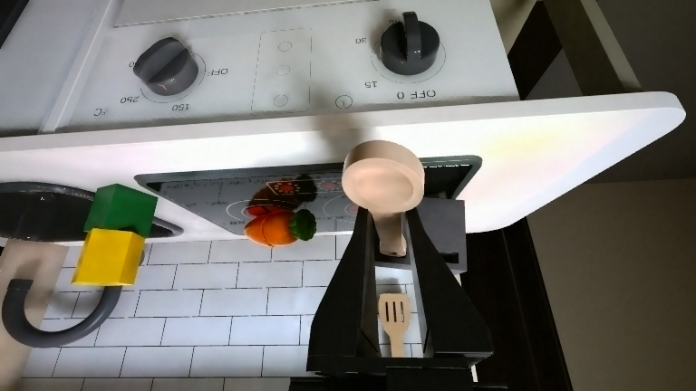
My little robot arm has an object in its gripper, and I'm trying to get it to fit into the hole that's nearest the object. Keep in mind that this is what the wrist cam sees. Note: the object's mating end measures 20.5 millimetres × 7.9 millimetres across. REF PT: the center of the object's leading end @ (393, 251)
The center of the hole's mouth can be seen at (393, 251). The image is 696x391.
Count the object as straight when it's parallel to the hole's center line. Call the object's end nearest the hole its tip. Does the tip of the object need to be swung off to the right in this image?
No.
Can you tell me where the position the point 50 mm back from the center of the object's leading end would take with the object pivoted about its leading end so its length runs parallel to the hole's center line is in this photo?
(398, 238)
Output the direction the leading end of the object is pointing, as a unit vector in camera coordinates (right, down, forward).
[0.18, 0.43, 0.89]
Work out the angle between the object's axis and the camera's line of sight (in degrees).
14 degrees
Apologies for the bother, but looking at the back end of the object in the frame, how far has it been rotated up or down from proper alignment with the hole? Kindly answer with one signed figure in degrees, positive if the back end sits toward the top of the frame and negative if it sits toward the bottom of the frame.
+4°
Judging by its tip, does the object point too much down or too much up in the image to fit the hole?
down
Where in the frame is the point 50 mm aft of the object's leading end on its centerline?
(391, 233)
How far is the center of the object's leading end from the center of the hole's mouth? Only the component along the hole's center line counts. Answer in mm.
Unclear when looking along the axis: roughly 0 to 12 mm. A look from the side would help.
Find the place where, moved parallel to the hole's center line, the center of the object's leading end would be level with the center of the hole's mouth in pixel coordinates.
(393, 251)
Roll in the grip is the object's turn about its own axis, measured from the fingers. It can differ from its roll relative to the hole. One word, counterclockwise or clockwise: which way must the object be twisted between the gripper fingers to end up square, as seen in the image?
counterclockwise
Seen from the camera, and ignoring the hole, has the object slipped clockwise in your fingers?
Yes
